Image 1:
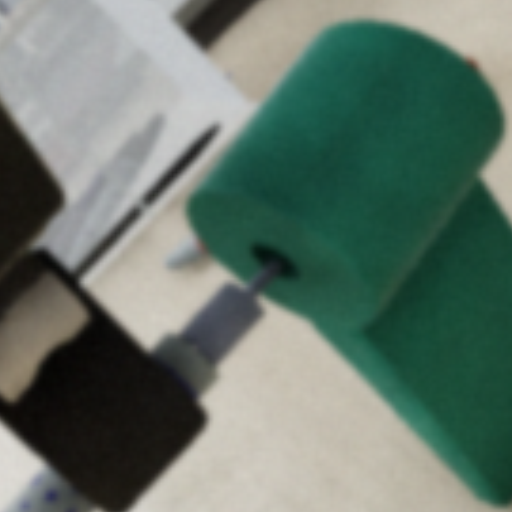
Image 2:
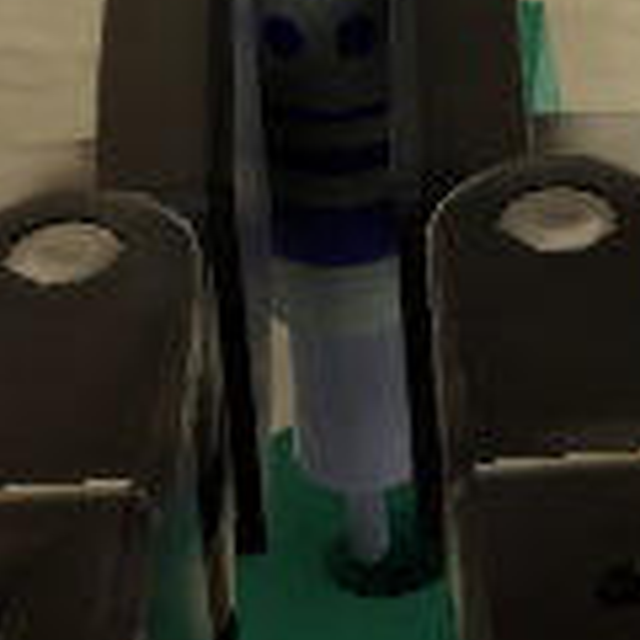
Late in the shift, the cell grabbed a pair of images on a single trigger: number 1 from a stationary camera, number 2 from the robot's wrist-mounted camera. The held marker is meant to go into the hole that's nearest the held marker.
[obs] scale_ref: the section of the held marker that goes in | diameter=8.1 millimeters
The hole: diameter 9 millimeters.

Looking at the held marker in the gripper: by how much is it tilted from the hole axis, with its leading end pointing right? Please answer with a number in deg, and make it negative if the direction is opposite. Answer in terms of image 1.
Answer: 5

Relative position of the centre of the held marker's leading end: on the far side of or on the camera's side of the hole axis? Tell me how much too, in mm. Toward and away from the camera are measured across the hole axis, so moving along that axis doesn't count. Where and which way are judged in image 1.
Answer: Camera's side, 1 mm

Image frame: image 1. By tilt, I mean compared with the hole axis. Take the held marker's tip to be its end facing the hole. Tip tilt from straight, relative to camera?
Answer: 5° toward the camera.

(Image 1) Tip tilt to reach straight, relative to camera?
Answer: 5° away from the camera.
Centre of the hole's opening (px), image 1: [274, 262]
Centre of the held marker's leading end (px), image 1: [279, 261]
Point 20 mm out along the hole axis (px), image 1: [203, 356]
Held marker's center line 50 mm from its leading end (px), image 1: [70, 488]
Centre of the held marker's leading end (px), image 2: [370, 558]
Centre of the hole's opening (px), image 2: [394, 552]
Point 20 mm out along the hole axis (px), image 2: [336, 283]
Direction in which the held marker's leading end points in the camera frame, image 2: [0.03, 0.88, 0.47]
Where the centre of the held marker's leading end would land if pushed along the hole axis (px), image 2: [370, 558]
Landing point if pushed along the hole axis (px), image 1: [279, 261]

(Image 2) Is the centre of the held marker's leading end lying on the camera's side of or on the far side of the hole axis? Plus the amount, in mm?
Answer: 0 mm

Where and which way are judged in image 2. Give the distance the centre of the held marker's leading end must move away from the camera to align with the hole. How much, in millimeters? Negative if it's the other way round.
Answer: 0
